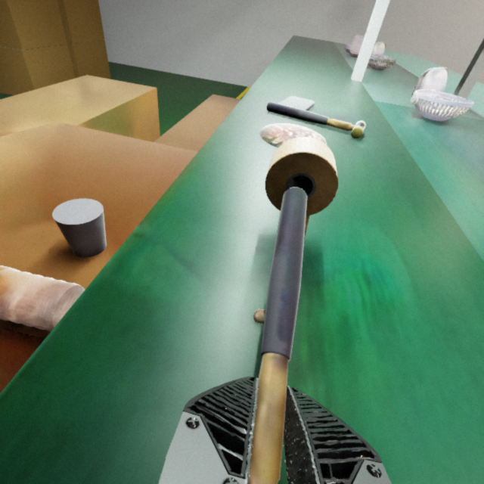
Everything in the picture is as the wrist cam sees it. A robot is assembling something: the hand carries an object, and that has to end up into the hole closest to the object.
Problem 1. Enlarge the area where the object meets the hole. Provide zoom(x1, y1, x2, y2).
zoom(250, 140, 370, 260)
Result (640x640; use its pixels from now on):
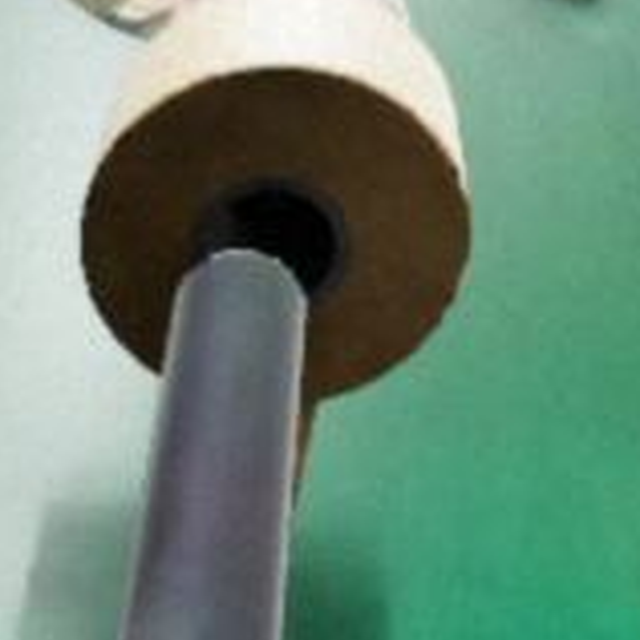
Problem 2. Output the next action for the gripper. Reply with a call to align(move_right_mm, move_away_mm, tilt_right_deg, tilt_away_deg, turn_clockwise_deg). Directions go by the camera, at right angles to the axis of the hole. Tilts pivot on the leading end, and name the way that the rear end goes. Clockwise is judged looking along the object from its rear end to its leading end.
align(4.1, -3.2, 1, -8, 0)
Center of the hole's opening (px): (269, 249)
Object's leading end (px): (241, 292)
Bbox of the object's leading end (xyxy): [184, 246, 298, 336]
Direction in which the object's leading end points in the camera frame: [0.20, -0.72, 0.66]
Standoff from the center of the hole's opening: 9.3 mm
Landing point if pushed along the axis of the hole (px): (243, 265)
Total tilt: 8 degrees
